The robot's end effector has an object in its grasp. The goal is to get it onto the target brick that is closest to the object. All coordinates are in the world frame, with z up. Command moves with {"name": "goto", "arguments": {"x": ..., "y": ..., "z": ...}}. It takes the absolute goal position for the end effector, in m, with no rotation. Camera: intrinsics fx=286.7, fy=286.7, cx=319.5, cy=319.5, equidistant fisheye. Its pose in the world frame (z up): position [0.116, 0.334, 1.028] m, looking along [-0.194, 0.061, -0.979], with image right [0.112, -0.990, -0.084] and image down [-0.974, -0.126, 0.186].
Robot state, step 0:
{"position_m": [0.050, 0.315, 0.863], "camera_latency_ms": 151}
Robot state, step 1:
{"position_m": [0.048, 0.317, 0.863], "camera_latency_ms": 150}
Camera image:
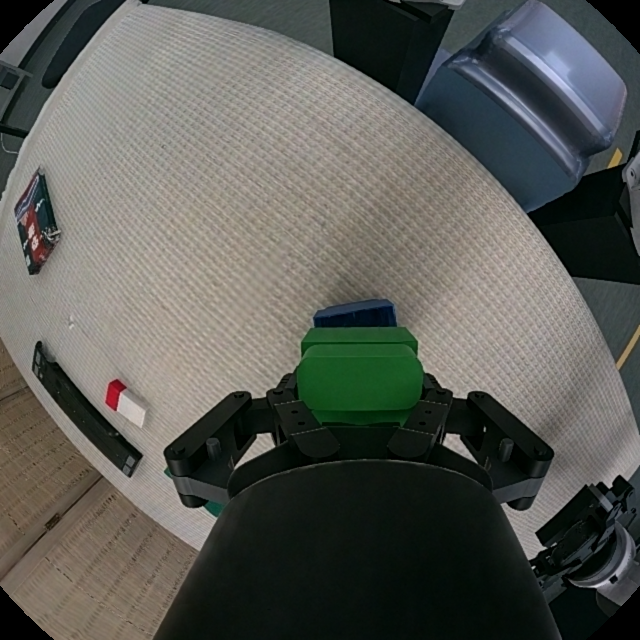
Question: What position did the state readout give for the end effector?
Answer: [0.048, 0.317, 0.863]
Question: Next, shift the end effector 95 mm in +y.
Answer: {"name": "goto", "arguments": {"x": 0.048, "y": 0.412, "z": 0.863}}
